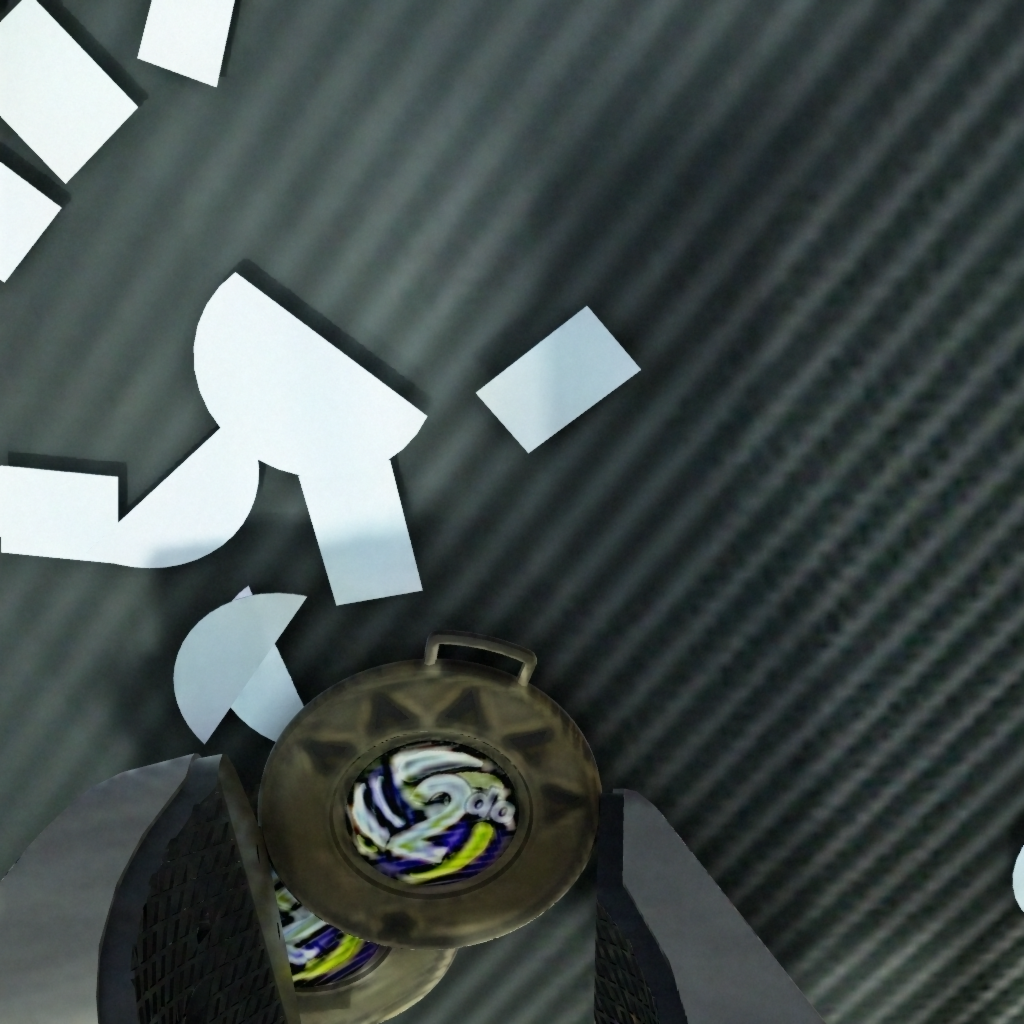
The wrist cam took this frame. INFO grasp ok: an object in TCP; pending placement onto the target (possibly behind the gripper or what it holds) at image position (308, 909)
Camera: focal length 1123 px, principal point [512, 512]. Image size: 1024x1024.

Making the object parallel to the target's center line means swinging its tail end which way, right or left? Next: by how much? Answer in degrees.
0.8° left

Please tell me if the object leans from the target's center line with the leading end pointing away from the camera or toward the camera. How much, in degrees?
1.2° away

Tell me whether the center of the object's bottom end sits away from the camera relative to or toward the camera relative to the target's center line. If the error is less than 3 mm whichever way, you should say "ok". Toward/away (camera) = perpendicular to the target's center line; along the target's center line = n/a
Toward

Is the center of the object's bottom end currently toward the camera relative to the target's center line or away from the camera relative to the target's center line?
Toward

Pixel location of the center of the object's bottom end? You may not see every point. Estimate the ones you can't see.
[436, 793]

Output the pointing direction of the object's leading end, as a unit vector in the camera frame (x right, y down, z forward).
[-0.06, -0.37, 0.93]

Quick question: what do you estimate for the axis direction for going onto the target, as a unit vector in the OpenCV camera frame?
[-0.05, -0.39, 0.92]

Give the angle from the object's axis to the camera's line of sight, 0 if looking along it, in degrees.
35.8

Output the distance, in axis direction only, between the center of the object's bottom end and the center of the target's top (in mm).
1

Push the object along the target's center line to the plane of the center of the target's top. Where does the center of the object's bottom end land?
[436, 787]
